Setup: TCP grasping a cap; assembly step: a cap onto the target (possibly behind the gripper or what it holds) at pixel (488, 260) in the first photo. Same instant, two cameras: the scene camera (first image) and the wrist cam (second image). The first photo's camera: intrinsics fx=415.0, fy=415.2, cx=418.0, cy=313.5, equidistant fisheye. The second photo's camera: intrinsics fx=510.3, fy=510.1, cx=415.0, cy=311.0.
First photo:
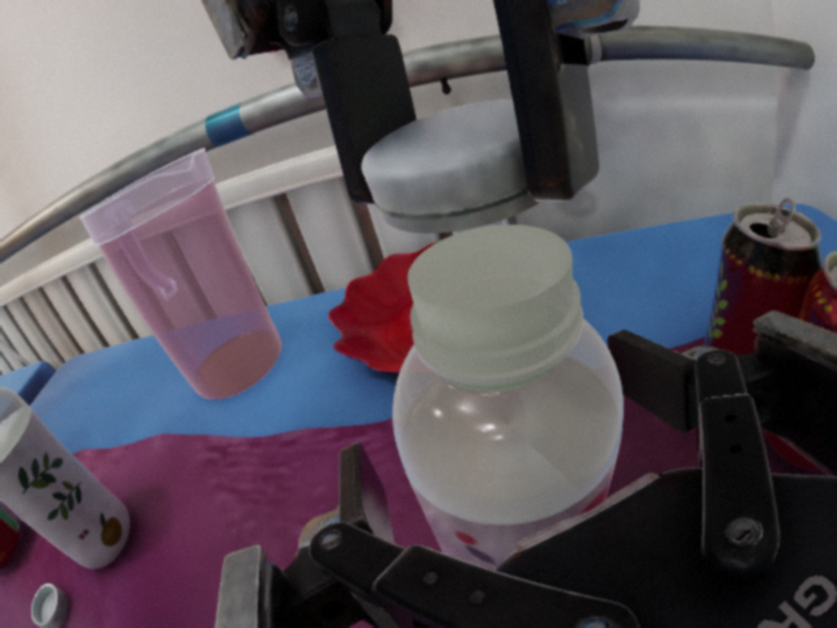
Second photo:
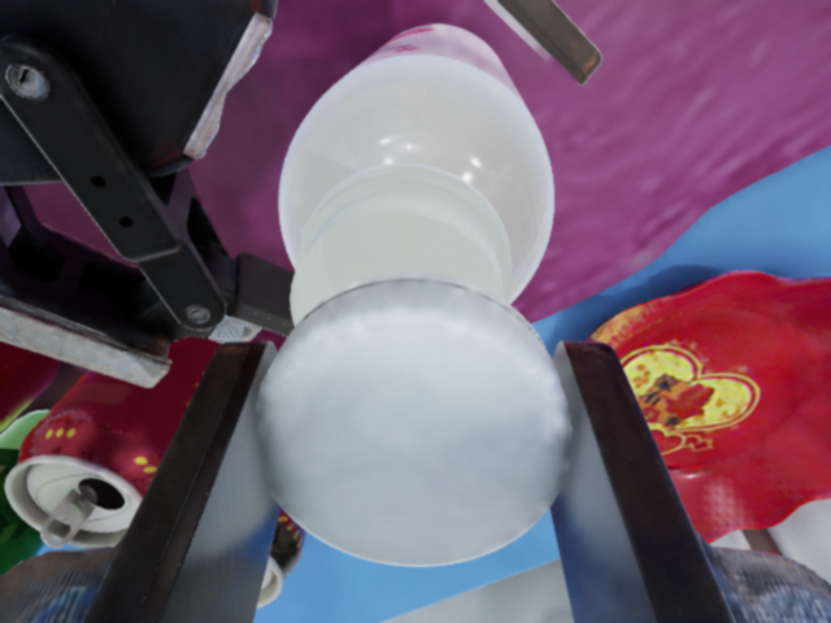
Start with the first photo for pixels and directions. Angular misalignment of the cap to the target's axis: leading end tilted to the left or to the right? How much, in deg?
right, 3.9°
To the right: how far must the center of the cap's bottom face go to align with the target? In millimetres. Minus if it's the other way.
0.5
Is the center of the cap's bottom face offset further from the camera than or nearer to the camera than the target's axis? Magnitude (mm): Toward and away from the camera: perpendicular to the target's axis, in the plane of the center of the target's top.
further, 5.9 mm
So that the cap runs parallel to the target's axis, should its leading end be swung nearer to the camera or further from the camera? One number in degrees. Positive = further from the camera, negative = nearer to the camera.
-5.9
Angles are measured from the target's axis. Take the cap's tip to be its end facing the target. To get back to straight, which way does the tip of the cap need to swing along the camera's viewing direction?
Toward the camera
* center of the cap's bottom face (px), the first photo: x=470, y=181
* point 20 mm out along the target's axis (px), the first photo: x=470, y=169
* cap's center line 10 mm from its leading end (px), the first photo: x=457, y=137
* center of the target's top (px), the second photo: x=397, y=314
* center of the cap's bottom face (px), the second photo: x=414, y=402
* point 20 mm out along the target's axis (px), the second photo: x=384, y=396
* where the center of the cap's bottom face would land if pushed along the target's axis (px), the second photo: x=419, y=338
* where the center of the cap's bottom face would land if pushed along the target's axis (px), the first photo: x=483, y=248
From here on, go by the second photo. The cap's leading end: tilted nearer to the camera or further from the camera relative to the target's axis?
further
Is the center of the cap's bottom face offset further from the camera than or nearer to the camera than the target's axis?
further
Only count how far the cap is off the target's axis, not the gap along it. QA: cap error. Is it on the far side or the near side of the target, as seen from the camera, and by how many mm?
Far side, 4.2 mm
